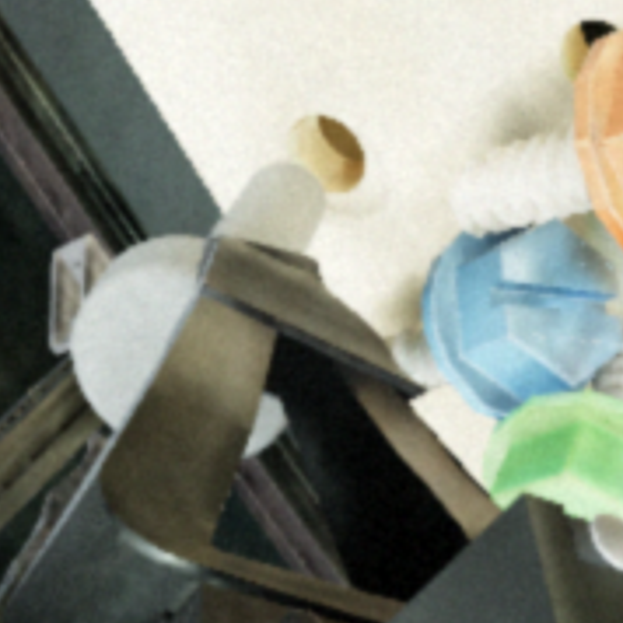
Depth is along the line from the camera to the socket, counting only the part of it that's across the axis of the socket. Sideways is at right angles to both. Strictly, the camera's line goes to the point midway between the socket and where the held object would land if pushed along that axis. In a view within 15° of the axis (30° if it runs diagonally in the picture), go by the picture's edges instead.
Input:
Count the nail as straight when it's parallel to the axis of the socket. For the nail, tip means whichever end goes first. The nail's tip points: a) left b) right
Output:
a
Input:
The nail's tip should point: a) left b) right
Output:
b
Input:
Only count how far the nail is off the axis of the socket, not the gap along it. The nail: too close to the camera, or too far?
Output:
Too far
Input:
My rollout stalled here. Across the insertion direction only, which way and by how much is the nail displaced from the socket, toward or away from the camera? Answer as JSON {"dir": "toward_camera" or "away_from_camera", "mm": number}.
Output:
{"dir": "away_from_camera", "mm": 3.9}
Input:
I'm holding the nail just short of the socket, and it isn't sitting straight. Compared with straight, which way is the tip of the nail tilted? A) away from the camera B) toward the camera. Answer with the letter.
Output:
A
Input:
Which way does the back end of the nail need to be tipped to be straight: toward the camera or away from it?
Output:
The back end needs to be tipped away from the camera.
